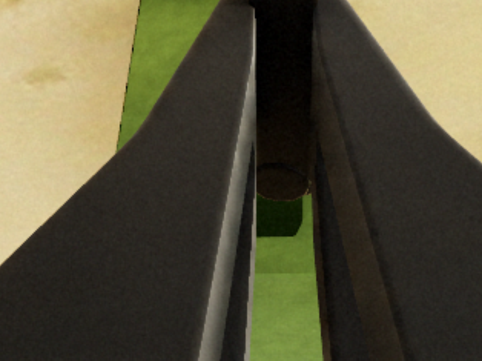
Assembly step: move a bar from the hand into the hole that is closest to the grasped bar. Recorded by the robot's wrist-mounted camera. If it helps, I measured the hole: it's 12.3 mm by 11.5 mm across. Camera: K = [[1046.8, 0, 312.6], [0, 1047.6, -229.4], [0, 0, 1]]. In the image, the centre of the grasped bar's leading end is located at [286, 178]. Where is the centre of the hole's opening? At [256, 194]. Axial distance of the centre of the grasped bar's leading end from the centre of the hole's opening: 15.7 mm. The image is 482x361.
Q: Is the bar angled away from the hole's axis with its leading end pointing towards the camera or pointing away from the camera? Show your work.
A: If it were straight, the bar would be seen about 29° from end-on
It's seen about 35° from end-on
Its rear end leans 35 - 29 = 6° away from the camera, so its leading end points towards the camera
Answer: Towards
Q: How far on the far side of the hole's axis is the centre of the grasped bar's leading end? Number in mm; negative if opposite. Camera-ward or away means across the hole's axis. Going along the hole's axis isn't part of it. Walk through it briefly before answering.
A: Leading end at [286, 178], hole at [256, 194]
Gap along the axis ≈ 15.7 mm
Pushed straight in, it lands at [294, 240]
Its miss has a component of 52.3 px towards the camera
Scale that way ≈ 7.37 px/mm
Offset = 52.3 / 7.37 = 7.1 mm
Answer: -7.1
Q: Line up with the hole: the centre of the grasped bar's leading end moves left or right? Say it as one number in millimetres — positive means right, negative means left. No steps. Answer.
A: -4.0
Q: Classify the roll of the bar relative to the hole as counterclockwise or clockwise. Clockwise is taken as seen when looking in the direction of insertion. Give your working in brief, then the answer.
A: Across its leading end, its midline runs from [257, 175] to [315, 180]
Matched to the hole, that would run from [257, 177] to [315, 178]
So it's rolled about 5° clockwise
Answer: Clockwise
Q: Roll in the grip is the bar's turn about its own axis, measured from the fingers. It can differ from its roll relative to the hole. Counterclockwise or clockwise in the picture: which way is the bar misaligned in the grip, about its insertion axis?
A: clockwise
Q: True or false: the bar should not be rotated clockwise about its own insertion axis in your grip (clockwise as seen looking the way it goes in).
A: True
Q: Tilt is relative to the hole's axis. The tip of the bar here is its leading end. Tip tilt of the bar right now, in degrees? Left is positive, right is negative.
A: +4°
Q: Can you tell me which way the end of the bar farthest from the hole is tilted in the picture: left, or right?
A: Right
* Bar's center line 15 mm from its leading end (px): [285, 95]
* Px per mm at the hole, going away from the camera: 7.1
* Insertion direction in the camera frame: [0.05, 0.76, 0.65]
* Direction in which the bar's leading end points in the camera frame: [-0.01, 0.83, 0.56]
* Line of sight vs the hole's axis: 28 degrees
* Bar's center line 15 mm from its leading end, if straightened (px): [277, 108]
